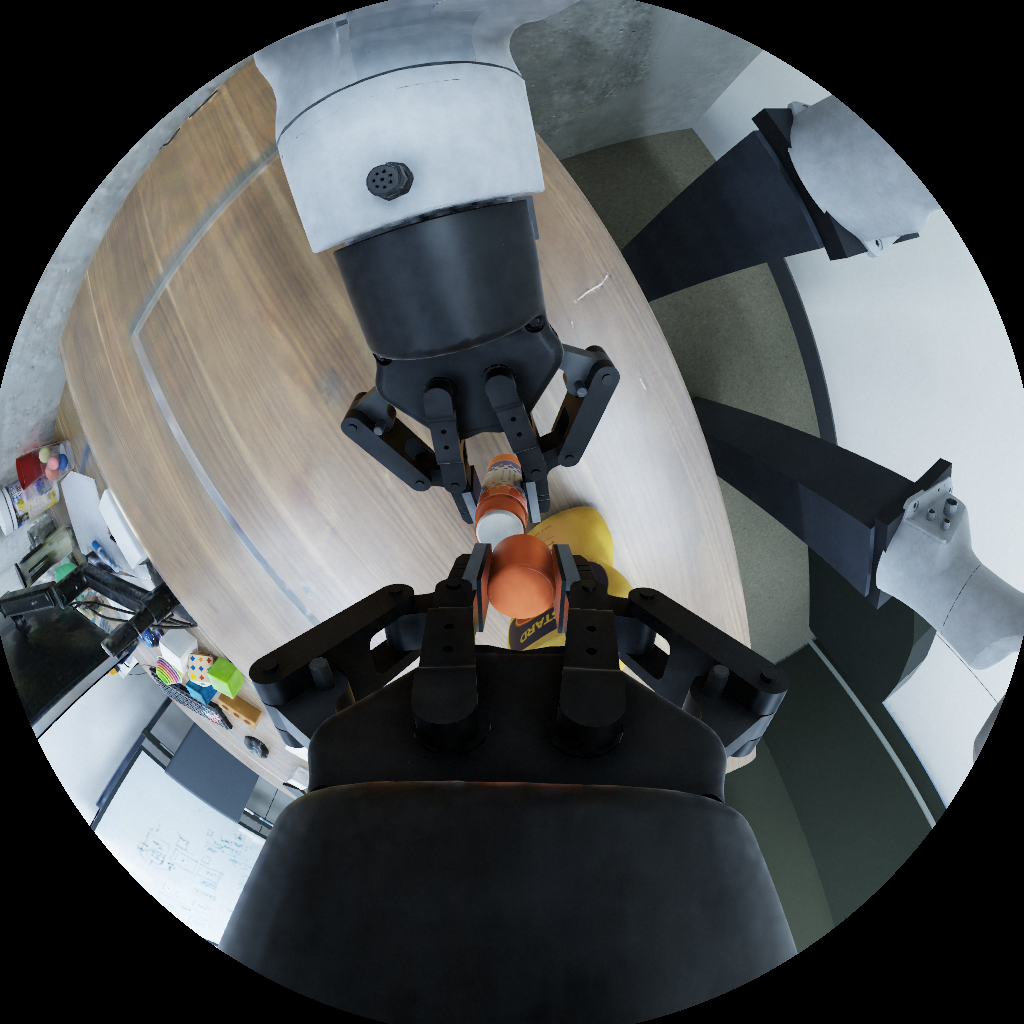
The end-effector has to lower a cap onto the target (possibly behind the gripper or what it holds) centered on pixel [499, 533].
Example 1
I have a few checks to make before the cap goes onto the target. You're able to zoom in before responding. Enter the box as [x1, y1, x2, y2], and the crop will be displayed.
[430, 450, 590, 610]
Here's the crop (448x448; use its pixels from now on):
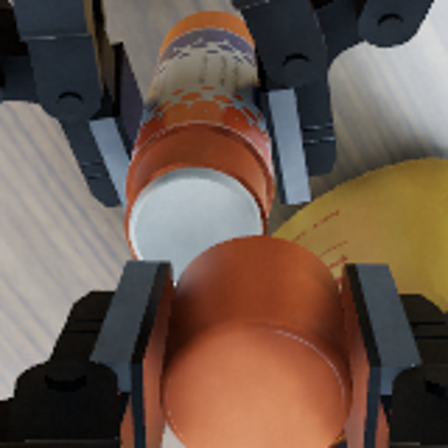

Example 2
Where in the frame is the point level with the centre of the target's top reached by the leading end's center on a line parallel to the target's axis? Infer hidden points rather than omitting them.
[256, 263]

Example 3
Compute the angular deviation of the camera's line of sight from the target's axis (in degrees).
28 degrees

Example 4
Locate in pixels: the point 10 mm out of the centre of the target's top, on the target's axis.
[190, 262]

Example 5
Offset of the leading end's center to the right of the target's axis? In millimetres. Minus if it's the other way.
11

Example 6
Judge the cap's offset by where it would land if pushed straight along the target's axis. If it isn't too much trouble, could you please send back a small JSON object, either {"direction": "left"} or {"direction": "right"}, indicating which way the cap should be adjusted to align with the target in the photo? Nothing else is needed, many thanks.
{"direction": "left"}

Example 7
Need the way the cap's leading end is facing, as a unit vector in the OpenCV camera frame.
[0.03, -0.41, 0.91]

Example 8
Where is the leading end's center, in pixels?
[256, 310]

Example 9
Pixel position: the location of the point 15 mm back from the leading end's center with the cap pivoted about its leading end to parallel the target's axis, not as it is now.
[256, 364]

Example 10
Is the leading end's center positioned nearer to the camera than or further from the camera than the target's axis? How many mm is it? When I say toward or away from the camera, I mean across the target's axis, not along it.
further, 5 mm

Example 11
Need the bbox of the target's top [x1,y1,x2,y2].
[128, 173, 260, 291]

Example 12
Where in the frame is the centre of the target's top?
[194, 234]

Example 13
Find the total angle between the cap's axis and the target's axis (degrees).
0 degrees
